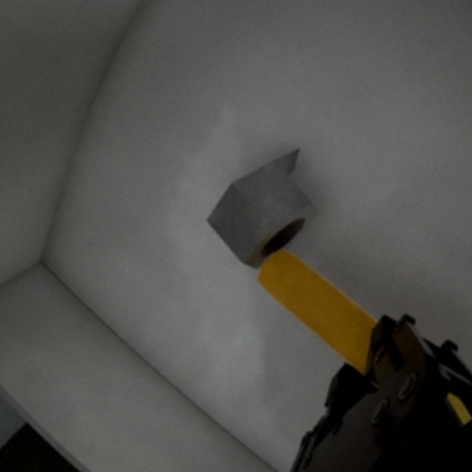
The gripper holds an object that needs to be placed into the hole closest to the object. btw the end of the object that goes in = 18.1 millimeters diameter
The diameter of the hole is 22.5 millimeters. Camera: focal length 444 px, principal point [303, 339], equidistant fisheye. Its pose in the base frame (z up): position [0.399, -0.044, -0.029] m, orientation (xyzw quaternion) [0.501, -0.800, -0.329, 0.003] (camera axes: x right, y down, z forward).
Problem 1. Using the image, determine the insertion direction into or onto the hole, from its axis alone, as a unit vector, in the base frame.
[0.91, 0.33, -0.24]
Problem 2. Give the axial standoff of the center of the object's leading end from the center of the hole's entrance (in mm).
3.4
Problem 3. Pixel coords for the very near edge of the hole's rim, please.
[278, 231]
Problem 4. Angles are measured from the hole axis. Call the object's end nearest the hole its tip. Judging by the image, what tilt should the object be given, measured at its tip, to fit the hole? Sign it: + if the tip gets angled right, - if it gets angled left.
10°
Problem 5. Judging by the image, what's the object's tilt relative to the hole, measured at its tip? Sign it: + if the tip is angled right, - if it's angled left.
-10°
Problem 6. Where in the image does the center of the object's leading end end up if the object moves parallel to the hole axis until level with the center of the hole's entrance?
[262, 256]
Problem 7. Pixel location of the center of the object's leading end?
[267, 262]
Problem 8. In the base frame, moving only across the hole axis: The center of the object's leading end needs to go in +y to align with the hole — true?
no
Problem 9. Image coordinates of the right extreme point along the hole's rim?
[305, 219]
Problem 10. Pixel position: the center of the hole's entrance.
[282, 238]
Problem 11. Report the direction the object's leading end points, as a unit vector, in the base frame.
[0.85, 0.49, -0.18]
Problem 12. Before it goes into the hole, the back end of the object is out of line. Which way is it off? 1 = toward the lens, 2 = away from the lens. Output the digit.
1
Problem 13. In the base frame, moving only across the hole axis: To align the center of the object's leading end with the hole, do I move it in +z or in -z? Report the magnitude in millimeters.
5.2 mm -z
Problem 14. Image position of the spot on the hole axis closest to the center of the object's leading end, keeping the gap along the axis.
[288, 244]
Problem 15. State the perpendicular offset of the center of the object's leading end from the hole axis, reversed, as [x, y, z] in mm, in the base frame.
[1.9, -9.0, -5.2]
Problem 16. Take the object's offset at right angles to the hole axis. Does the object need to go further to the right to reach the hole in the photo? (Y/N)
Y
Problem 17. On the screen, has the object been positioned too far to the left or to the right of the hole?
It has been positioned too far to the left.
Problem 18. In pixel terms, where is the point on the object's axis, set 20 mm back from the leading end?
[307, 295]
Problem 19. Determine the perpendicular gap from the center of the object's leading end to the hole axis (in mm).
10.6
